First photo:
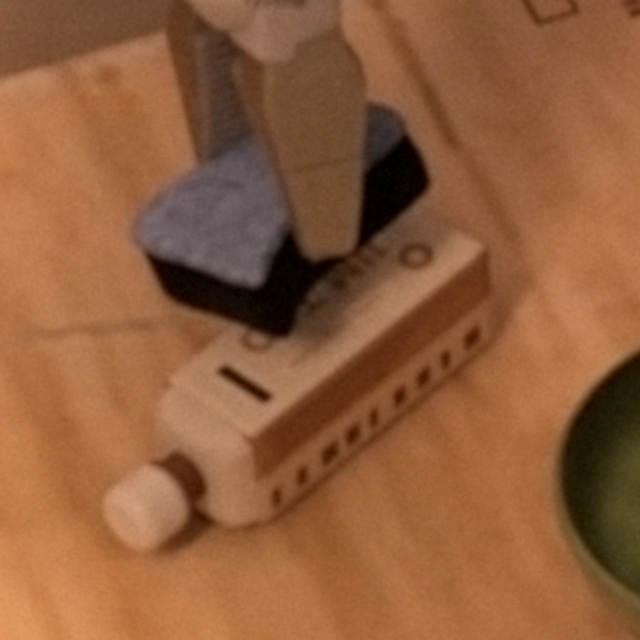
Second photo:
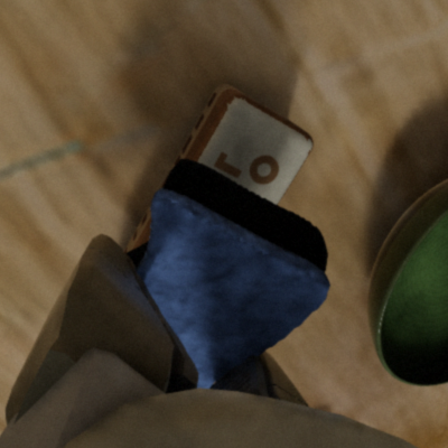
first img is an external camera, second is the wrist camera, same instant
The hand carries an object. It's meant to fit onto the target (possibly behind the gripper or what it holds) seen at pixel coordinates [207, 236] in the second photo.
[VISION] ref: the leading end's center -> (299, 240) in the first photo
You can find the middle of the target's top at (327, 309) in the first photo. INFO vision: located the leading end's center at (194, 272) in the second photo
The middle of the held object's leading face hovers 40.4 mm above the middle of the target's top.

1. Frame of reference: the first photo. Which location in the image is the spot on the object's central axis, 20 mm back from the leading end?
(282, 209)
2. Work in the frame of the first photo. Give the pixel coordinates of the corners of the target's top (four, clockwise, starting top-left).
(167, 376), (401, 191), (484, 243), (250, 430)
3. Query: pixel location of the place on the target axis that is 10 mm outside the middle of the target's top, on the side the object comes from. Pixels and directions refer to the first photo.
(326, 293)
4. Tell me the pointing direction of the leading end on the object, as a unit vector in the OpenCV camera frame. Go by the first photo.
[0.31, 0.67, 0.68]
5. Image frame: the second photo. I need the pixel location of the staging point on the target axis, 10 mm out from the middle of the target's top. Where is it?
(209, 244)
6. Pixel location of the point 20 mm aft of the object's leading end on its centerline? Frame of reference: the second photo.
(184, 297)
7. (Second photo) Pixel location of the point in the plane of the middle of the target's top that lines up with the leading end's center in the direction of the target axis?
(189, 235)
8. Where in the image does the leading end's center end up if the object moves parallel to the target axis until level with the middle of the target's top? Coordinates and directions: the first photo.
(305, 305)
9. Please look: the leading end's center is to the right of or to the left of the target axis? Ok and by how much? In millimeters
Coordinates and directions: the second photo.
Left, 10.0 mm
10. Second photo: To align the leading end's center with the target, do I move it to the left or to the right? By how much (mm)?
Right, 10.0 mm
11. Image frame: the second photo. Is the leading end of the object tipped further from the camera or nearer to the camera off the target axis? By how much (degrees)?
0°
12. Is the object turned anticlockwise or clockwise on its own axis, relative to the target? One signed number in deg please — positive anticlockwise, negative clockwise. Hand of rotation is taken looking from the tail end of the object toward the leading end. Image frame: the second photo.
1
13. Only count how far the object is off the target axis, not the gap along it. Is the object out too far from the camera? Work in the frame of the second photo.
No
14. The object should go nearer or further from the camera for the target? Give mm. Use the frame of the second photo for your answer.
Further, 2.1 mm.
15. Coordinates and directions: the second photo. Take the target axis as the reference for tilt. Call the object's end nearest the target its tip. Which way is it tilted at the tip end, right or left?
right
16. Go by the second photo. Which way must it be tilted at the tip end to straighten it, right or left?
left
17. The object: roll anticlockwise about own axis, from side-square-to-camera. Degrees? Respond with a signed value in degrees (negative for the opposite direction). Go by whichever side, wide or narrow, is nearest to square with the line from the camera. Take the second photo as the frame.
-11
